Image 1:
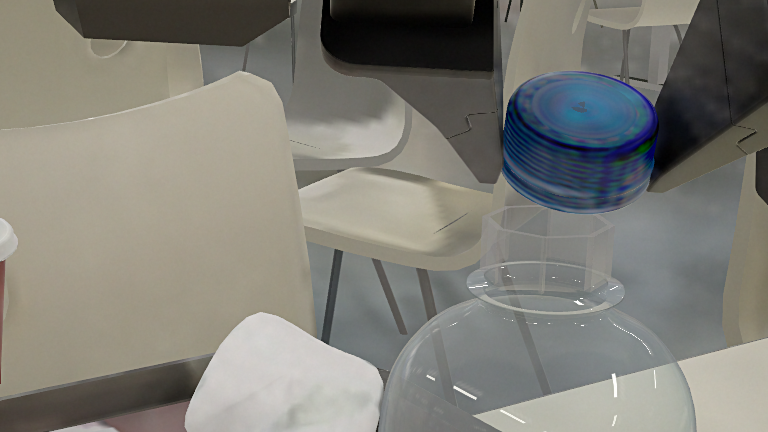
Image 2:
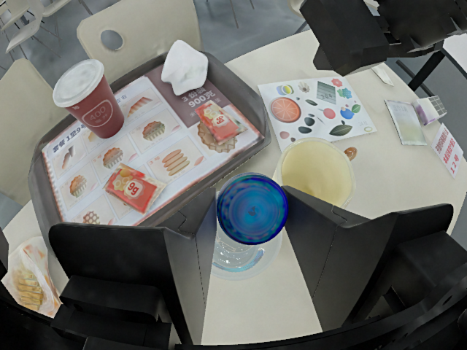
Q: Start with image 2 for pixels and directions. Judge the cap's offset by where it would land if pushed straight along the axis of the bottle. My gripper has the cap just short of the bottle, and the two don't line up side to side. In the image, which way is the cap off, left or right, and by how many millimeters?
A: Right, 5.5 mm
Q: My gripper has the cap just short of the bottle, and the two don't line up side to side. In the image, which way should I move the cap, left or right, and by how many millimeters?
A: Left, 5.5 mm
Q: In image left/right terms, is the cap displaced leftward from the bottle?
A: No
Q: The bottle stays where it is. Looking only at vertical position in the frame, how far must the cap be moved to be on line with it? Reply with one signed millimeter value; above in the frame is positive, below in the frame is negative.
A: -8.9 mm
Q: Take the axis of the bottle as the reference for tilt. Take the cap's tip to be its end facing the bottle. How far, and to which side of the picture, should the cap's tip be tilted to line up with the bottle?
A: 2° to the right
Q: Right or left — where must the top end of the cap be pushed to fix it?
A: It must be pushed to the left.
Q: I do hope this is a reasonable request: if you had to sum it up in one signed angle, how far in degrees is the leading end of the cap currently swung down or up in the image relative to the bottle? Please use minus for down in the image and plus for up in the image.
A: +23°
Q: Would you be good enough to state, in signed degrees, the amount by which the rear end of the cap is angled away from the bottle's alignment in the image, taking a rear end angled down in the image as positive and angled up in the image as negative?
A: +23°
